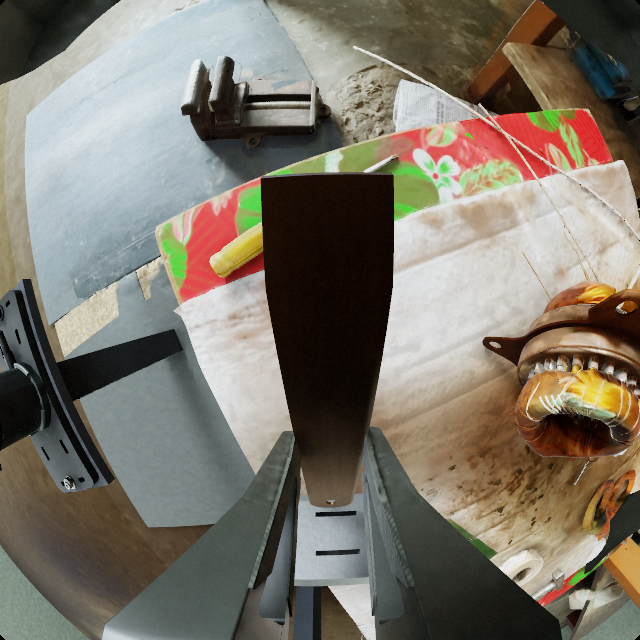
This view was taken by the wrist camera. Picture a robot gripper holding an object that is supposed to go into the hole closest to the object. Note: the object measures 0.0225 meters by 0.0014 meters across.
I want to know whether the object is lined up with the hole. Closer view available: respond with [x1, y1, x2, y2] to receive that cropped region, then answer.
[260, 410, 400, 550]
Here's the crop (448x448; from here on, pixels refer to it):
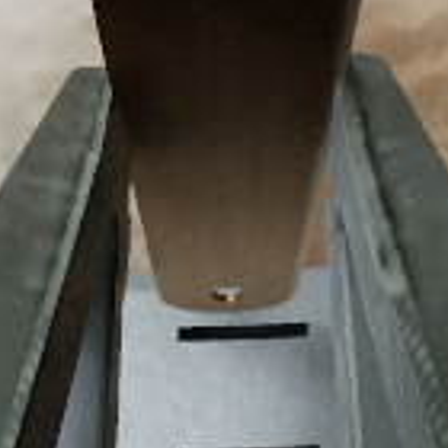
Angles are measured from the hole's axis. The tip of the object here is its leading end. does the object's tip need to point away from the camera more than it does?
no
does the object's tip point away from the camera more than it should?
yes
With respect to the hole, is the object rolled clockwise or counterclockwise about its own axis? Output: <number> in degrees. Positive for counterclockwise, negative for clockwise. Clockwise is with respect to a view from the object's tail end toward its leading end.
-1
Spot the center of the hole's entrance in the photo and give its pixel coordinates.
(243, 332)
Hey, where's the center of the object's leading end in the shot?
(228, 309)
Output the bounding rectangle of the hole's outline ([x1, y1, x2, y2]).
[177, 321, 310, 341]
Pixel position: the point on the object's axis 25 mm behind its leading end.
(228, 271)
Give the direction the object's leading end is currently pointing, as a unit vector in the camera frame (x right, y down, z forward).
[0.03, 0.75, 0.66]
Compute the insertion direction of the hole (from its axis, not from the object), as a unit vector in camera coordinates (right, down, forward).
[0.02, 0.83, 0.55]
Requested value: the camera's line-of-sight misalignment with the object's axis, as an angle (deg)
14
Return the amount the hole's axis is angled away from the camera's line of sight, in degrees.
20
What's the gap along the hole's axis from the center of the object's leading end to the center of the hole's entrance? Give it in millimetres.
10.7 mm
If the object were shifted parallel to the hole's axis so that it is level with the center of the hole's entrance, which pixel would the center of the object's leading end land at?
(227, 329)
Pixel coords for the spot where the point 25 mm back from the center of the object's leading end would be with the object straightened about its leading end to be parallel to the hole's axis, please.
(230, 252)
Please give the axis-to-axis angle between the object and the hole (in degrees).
8
